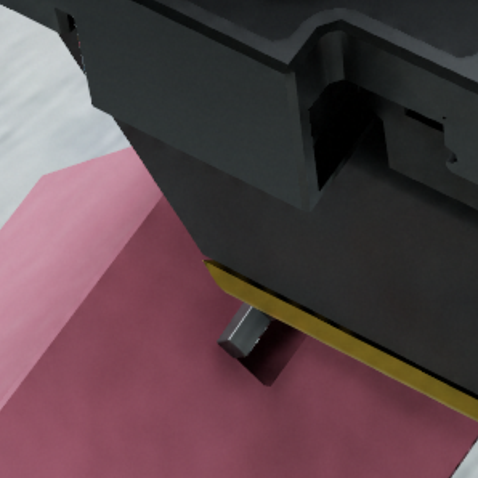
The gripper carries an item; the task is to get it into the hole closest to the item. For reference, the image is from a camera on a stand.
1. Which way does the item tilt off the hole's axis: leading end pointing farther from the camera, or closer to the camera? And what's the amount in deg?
0°
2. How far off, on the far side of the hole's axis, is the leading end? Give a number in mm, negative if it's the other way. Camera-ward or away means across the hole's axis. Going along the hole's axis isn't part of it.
-4.1
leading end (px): [245, 321]
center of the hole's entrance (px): [277, 326]
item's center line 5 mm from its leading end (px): [267, 316]
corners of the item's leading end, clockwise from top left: [256, 282], [275, 300], [234, 360], [214, 342]
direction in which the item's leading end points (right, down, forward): [-0.48, 0.05, 0.87]
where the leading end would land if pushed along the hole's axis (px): [243, 322]
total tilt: 1°
